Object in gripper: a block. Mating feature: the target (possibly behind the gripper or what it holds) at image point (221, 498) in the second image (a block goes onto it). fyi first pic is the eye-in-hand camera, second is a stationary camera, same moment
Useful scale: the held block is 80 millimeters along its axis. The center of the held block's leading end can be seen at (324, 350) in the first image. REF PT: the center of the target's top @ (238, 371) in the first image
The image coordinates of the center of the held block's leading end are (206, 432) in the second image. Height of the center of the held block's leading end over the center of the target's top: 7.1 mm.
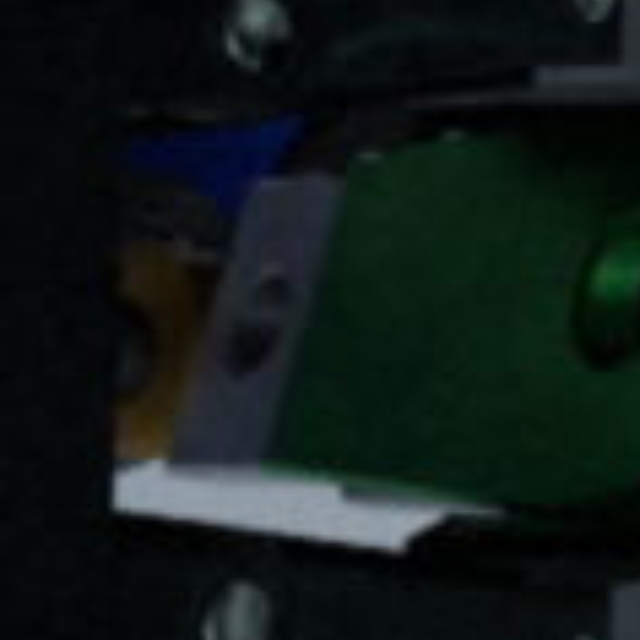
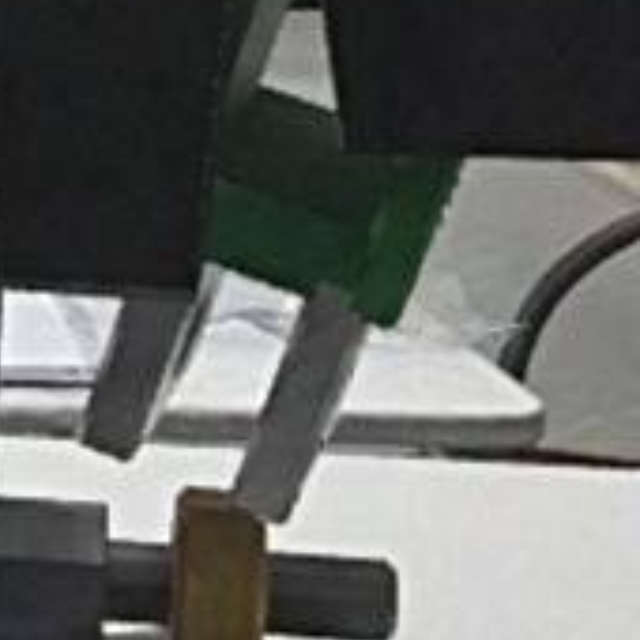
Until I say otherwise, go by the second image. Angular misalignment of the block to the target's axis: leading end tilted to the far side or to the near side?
Far side

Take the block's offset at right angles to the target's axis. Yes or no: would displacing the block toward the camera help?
No

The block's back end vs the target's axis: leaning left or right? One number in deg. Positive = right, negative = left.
+15
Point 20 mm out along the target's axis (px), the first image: (408, 421)
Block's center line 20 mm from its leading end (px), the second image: (278, 242)
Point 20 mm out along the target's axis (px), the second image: (233, 288)
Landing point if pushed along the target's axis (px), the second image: (202, 506)
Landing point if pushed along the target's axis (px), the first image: (265, 333)
